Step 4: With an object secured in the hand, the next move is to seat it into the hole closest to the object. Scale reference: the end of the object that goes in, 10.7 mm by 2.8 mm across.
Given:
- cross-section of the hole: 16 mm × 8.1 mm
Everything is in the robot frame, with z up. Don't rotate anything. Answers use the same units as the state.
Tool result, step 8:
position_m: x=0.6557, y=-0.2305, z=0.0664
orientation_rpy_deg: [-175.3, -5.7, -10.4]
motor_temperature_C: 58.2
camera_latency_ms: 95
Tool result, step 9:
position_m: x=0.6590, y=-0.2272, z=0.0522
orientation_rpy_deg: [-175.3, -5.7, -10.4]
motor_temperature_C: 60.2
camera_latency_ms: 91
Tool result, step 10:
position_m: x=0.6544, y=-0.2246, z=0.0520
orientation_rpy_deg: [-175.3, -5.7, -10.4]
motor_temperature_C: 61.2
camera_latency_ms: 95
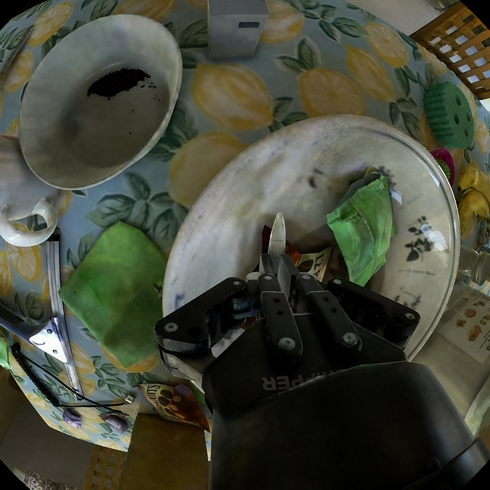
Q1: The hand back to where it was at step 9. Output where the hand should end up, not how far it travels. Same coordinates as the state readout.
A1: x=0.6590, y=-0.2272, z=0.0522
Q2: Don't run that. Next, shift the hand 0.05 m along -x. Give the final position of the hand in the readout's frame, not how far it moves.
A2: x=0.6044, y=-0.2246, z=0.0520
